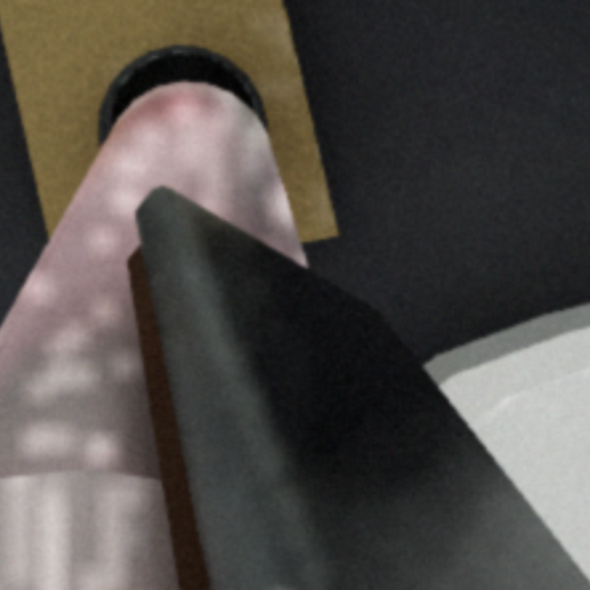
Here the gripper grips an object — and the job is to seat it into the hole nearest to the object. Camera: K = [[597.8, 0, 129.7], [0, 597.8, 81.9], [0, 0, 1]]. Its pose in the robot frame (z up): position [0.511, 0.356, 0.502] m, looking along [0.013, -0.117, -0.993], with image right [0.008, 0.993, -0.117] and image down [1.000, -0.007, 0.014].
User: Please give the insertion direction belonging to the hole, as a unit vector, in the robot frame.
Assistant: [0.00, 0.00, -1.00]

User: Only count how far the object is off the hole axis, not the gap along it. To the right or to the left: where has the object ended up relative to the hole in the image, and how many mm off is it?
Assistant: To the right, 2.0 mm

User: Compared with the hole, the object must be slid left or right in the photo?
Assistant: Left

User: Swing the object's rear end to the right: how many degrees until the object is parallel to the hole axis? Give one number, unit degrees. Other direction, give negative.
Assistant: +1

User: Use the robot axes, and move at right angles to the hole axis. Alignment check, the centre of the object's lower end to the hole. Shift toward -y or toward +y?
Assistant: -y

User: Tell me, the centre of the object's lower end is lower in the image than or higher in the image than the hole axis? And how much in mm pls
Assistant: 7.1 mm lower

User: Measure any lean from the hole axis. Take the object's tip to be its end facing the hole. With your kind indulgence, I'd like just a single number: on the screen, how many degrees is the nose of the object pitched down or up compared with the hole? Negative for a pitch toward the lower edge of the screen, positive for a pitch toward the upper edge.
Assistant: +11°

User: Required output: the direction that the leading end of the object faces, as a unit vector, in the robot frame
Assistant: [-0.19, 0.02, -0.98]
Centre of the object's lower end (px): [188, 162]
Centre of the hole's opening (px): [181, 129]
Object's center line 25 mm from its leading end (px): [183, 202]
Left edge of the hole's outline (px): [103, 129]
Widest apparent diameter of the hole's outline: 158 px
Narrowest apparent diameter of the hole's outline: 154 px
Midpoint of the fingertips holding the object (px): [109, 444]
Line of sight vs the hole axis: 6°
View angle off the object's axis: 19°
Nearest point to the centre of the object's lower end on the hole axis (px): [180, 133]
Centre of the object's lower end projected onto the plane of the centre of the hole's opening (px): [189, 156]
